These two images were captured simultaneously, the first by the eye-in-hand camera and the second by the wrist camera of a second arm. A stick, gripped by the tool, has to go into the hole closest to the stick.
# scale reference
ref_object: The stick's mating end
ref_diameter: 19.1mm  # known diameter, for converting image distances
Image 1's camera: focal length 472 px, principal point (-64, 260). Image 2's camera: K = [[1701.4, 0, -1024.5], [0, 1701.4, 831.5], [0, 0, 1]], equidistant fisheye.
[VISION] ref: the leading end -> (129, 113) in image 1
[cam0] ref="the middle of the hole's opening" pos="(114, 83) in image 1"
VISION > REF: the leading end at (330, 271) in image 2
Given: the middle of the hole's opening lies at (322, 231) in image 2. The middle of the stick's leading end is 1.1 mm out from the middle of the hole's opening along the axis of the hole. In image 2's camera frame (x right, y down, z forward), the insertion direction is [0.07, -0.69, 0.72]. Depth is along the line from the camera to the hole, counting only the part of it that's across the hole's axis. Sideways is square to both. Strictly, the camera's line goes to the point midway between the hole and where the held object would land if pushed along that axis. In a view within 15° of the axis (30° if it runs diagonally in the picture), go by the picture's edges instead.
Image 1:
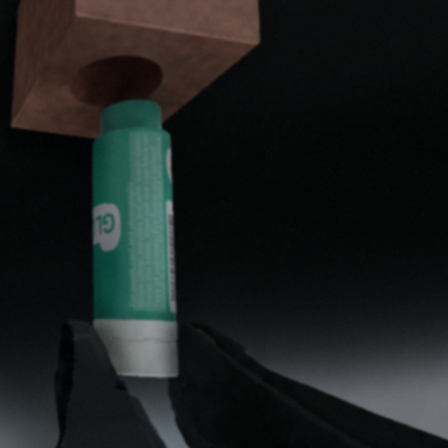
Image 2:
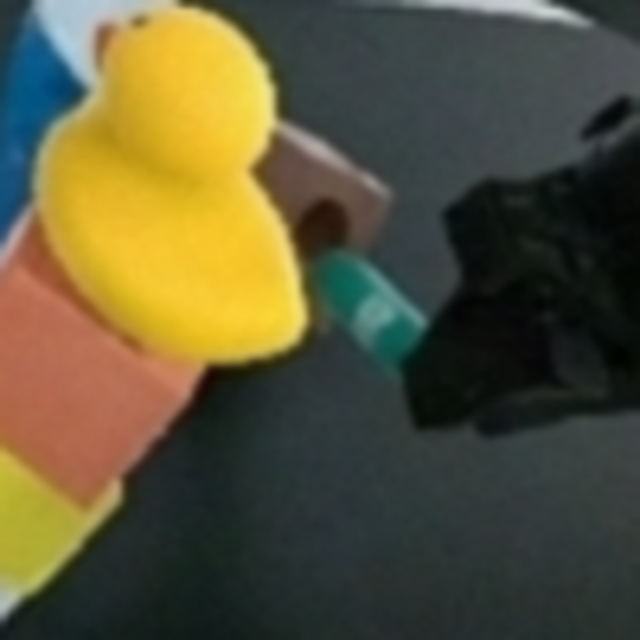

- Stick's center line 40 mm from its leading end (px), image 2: (404, 343)
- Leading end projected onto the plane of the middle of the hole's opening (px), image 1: (129, 109)
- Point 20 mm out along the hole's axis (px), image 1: (113, 159)
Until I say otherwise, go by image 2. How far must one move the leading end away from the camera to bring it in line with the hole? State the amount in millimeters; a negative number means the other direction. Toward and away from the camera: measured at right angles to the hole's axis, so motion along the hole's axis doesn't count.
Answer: -11.2
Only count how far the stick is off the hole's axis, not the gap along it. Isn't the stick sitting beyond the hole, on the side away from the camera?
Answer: Yes
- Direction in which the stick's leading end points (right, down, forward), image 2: [0.02, -0.72, 0.69]
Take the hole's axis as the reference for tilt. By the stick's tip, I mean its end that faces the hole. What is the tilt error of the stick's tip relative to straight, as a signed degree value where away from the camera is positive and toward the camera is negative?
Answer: -3°
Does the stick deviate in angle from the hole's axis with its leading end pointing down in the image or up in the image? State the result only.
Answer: Up
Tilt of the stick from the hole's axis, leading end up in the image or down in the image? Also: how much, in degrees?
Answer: Up, 2 degrees
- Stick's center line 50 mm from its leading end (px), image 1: (133, 299)
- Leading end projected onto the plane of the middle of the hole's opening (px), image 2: (329, 269)
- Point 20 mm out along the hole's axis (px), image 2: (358, 261)
